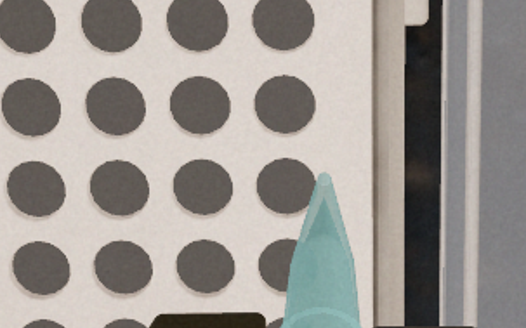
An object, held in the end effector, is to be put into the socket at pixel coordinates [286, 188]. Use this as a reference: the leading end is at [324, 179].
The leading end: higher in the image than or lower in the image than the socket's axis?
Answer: higher
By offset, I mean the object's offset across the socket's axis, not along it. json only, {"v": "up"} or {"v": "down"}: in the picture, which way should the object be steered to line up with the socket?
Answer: {"v": "down"}
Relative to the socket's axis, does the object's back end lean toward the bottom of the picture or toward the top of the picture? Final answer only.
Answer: down
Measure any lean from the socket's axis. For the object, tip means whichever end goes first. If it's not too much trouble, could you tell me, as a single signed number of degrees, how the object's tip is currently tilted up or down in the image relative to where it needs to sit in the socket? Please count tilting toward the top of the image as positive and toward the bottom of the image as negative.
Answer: +2°
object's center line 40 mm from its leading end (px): [322, 298]
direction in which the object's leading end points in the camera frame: [0.01, -0.32, 0.95]
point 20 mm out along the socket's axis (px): [282, 231]
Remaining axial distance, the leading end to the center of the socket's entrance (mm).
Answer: Hard to tell when looking along the axis: about 4 to 26 mm. A look from the side would settle it.
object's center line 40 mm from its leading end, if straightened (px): [324, 285]
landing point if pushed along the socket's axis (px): [324, 141]
